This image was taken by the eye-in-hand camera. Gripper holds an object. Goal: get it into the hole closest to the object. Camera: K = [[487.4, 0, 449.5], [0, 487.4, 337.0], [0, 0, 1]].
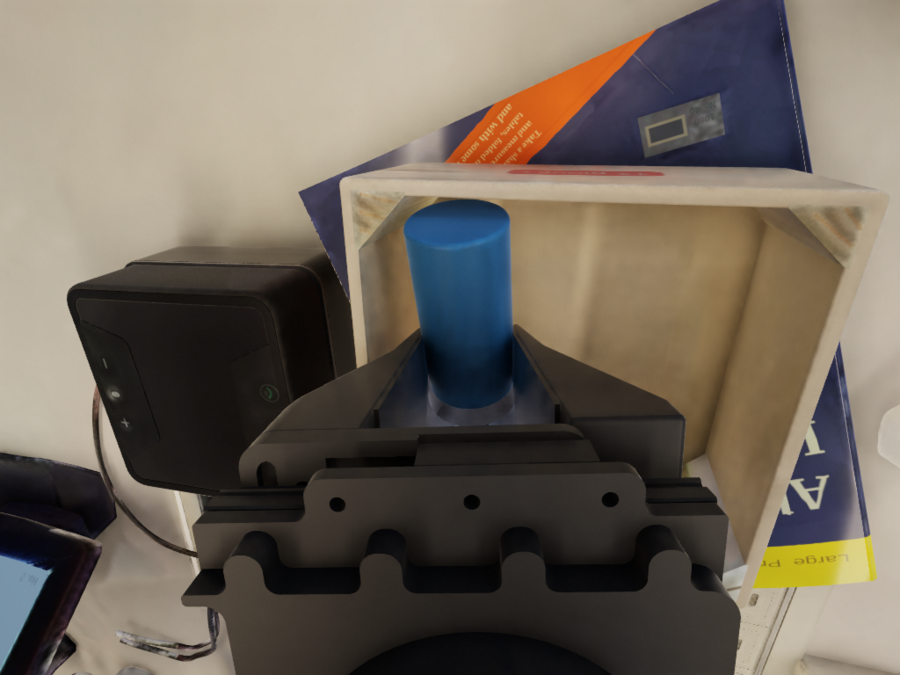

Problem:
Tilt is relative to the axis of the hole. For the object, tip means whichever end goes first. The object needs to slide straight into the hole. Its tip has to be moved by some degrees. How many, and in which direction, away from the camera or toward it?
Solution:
4 degrees, away from the camera.
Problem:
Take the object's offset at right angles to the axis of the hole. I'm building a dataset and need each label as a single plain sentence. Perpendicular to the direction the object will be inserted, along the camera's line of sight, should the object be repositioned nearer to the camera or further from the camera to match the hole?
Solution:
It should be repositioned nearer to the camera.
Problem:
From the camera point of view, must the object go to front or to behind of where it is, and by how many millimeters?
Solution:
To front, 3.1 mm
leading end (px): (472, 379)
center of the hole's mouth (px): (472, 390)
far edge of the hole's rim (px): (469, 359)
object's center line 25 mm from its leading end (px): (466, 322)
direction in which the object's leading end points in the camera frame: [0.10, 0.78, 0.62]
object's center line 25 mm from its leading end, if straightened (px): (466, 325)
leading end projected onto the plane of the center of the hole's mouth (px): (472, 384)
